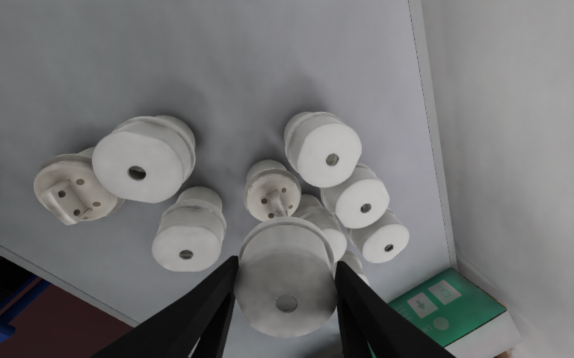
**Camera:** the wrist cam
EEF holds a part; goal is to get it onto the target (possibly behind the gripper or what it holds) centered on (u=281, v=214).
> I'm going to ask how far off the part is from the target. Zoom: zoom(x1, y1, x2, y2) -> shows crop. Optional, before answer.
zoom(190, 148, 400, 358)
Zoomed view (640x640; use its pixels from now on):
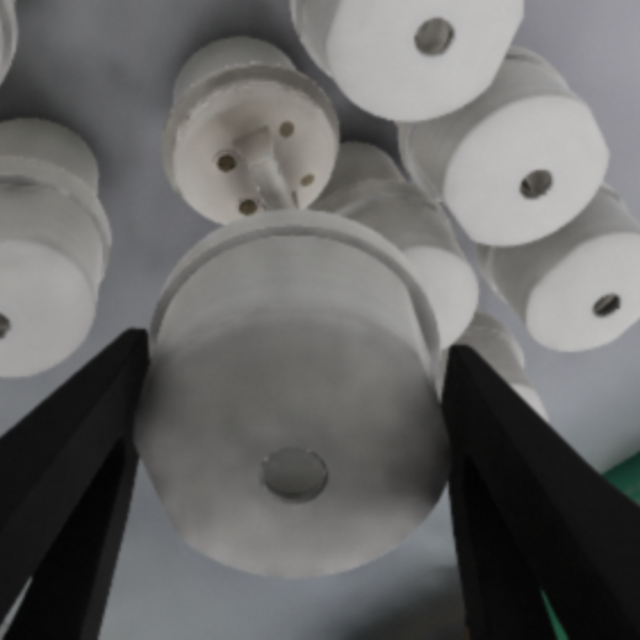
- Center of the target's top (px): [278, 203]
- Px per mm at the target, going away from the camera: 3.4
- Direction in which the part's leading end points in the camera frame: [0.00, -0.24, 0.97]
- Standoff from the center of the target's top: 41 mm
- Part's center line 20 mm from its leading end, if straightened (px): [319, 436]
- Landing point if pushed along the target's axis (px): [260, 205]

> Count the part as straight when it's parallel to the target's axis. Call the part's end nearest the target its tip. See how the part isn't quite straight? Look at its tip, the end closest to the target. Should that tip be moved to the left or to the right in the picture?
Left

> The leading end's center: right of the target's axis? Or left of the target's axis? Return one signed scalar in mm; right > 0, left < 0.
-4

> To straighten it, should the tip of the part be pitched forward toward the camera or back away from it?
The tip should be pitched forward toward the camera.

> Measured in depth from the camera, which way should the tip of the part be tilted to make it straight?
Toward the camera
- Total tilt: 17.0°
